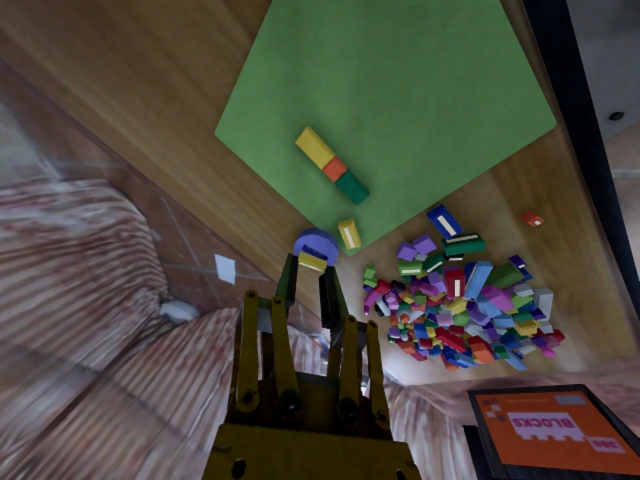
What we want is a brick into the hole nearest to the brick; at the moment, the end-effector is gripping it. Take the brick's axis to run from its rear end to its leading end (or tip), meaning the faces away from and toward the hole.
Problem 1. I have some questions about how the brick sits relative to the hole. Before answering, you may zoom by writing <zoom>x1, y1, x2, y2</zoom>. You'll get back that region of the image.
<zoom>270, 210, 370, 310</zoom>
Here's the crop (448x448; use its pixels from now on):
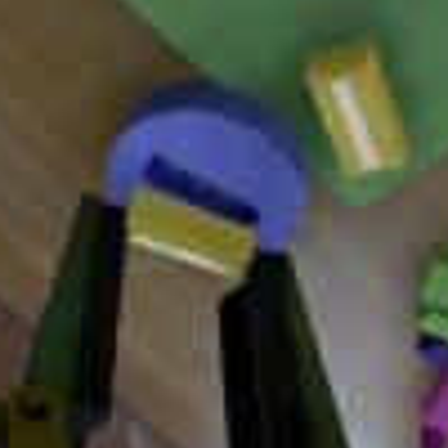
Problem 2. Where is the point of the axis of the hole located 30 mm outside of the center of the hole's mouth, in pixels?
[173, 272]
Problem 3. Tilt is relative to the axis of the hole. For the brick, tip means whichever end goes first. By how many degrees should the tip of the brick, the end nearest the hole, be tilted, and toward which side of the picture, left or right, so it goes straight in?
9° to the right
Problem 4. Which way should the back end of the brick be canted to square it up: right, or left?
It should be canted left.
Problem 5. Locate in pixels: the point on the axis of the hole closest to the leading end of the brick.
[187, 232]
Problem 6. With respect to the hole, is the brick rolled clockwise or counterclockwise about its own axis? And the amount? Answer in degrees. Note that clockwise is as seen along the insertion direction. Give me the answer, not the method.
Counterclockwise, 1°
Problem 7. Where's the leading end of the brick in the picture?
[190, 217]
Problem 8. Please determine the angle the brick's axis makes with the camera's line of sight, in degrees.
51°
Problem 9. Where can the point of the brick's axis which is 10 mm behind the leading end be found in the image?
[185, 249]
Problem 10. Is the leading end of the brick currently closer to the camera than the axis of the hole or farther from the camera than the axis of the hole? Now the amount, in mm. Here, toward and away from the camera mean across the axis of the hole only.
Closer, 5.3 mm
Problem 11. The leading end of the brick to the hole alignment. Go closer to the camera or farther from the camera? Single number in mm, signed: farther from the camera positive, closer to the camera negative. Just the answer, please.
5.3
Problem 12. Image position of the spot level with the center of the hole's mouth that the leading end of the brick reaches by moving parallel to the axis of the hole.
[204, 179]
